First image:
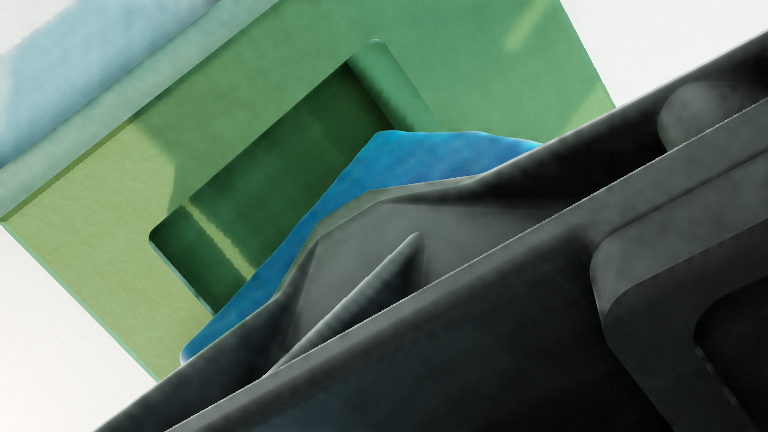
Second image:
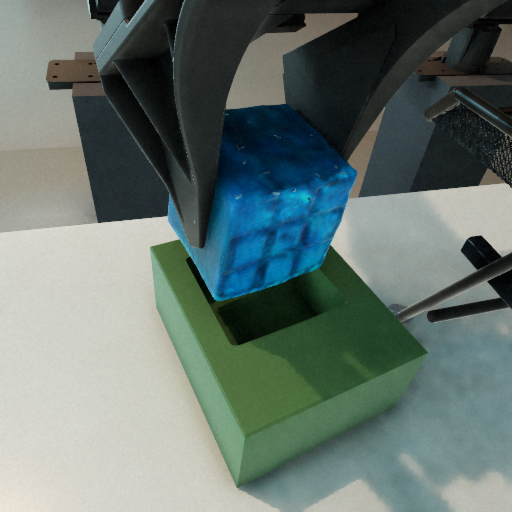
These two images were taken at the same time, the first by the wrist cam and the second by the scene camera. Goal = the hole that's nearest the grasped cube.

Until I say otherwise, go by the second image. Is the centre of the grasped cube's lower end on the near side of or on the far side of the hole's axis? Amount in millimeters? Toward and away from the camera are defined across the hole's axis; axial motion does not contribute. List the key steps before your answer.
The second image: leading end at (244, 243), hole at (264, 280)
The first image: leading end at (378, 338), hole at (355, 248)
Let g be the gap along the axis, d the offset away from the second image's camera, and s the offset to the right in the second image
s ≈ -12.5 mm
In the second image it looks 17.0 mm out along the axis: 0.69 g + 0.72 d + 0.03 s = 17.0
In the first image it looks 13.3 mm out along the axis: 0.45 g - 0.69 d - 0.57 s = 13.3
Solving: g = 20.5 mm, d = 4.4 mm
Final answer: Far side, 4.4 mm

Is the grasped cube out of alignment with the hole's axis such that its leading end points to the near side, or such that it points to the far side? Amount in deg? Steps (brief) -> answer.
If it were straight, the grasped cube would be seen about 48° from end-on
It's seen about 44° from end-on
Its tail end leans 48 - 44 = 4° to the near side, so its leading end points to the far side
Final answer: Far side, 4°

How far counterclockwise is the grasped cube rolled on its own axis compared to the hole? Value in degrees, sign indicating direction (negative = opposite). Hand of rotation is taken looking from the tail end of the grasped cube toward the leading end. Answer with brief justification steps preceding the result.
Across its leading end, its midline runs from (189, 259) to (292, 229)
Matched to the hole, that would run from (188, 257) to (294, 232)
So it's rolled about 3° counterclockwise
Final answer: +3

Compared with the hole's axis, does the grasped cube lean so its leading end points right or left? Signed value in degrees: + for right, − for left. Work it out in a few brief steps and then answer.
Leading end at (244, 243)
50 mm back along its center line: (263, 164)
If it were straight, that would be at (252, 157)
The difference has a component of 12.0 px right
At about 2.33 px/mm, that's 12.0 / 2.33 = 5.2 mm
Its tail end leans asin(5.2 / 50) = 6° that way, so its leading end points left
Final answer: -6
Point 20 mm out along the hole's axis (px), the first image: (394, 273)
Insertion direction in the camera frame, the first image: [-0.42, -0.21, 0.89]
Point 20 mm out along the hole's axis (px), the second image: (268, 253)
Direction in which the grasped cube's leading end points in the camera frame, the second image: [-0.18, 0.66, 0.73]
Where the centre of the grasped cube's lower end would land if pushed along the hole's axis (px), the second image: (241, 272)
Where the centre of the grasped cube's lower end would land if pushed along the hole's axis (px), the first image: (340, 307)

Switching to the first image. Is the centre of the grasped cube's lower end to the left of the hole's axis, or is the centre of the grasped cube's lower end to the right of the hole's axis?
Left
